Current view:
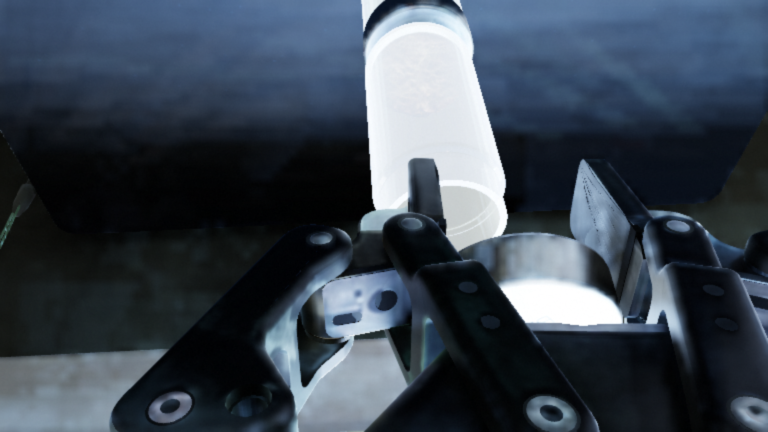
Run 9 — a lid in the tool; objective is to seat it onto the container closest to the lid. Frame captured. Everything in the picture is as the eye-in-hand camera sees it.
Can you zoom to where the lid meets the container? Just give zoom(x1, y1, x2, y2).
zoom(320, 30, 720, 430)
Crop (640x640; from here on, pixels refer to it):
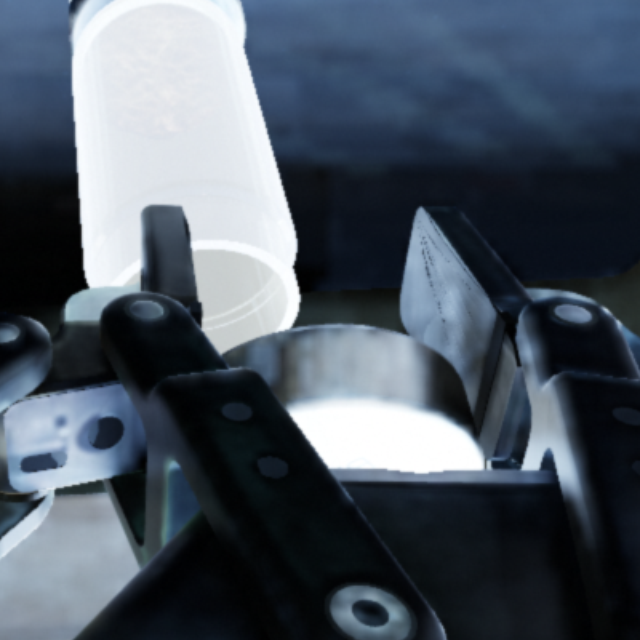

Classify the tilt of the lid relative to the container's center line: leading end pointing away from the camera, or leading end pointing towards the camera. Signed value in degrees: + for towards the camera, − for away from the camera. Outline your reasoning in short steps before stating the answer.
If it were straight, the lid would be seen about 55° from end-on
It's seen about 56° from end-on
Its tail end leans 56 - 55 = 1° away from the camera, so its leading end points towards the camera
Answer: 1

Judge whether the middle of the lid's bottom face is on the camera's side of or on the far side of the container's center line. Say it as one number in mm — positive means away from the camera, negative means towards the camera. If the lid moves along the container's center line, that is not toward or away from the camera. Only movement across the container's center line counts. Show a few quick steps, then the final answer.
Leading end at [316, 414], container at [199, 313]
Gap along the axis ≈ 36.0 mm
Pushed straight on, it lands at [275, 252]
Its miss has a component of 44.3 px towards the camera
Scale that way ≈ 3.68 px/mm
Offset = 44.3 / 3.68 = 12.0 mm
Answer: -12.0

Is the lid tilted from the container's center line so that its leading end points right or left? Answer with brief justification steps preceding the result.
Leading end at [316, 414]
10 mm back along its center line: [324, 470]
If it were straight, that would be at [329, 469]
The difference has a component of 5.1 px left
At about 6.91 px/mm, that's 5.1 / 6.91 = 0.7 mm
Its tail end leans asin(0.7 / 10) = 4° that way, so its leading end points right
Answer: right

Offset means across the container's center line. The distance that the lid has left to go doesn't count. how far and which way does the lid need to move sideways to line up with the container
15.9 mm left
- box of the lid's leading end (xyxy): [174, 322, 463, 488]
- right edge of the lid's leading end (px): [464, 397]
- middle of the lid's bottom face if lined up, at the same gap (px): [225, 473]
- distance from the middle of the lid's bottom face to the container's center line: 19.9 mm
